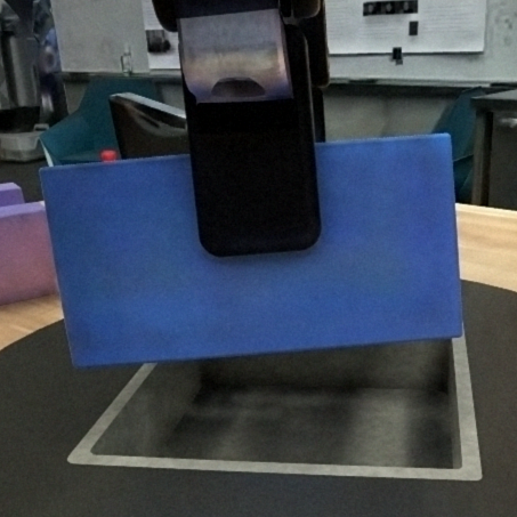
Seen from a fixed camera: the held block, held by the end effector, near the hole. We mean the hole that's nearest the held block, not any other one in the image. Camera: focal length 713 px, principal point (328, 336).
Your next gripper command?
Tilt the held block's top 2 degrees to the right and 11 degrees nearer to the camera, pivoting on its lower end. Turn it 7 degrees clockwise, as seen from its top. Shift the held block 3.3 mm to the right and 1.9 mm nearer to the camera. Then push it straight in.
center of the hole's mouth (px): (298, 376)
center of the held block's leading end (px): (281, 316)
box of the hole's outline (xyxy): [84, 316, 463, 470]
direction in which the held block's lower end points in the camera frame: [0.09, 0.97, 0.21]
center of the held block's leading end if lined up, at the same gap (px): (295, 318)
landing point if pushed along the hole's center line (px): (285, 373)
